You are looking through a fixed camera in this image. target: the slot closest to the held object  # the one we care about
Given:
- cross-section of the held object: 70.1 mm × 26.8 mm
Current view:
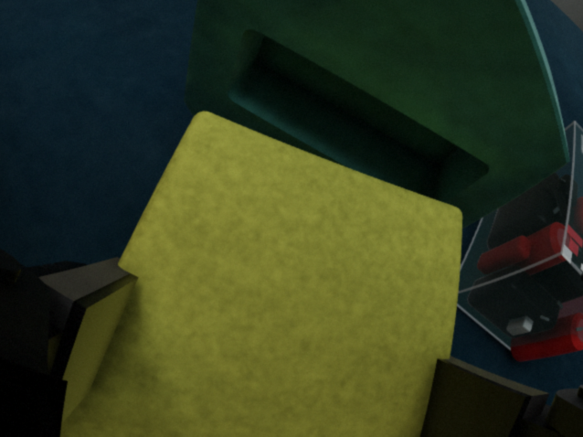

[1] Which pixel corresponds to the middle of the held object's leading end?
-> (324, 184)

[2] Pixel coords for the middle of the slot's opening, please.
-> (352, 132)

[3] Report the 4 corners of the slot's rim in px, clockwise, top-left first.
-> (245, 24), (494, 168), (429, 211), (225, 97)

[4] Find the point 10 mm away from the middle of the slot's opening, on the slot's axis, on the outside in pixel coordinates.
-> (341, 160)

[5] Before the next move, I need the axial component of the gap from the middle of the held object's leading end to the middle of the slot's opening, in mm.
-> 13.9 mm

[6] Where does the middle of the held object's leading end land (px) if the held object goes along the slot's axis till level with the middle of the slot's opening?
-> (341, 145)

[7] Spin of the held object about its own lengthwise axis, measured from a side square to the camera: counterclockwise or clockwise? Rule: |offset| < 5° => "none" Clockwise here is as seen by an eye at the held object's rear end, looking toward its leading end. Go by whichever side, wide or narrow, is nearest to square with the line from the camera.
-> clockwise

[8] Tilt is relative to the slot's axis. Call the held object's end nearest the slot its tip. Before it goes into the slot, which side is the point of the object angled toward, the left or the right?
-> It's angled toward the left.

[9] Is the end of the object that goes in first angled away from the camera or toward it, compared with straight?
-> toward

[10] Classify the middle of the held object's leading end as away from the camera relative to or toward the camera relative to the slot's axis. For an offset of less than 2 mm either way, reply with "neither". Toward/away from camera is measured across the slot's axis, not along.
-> away

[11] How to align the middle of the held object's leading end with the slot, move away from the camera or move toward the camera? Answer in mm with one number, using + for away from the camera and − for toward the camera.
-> -6.8
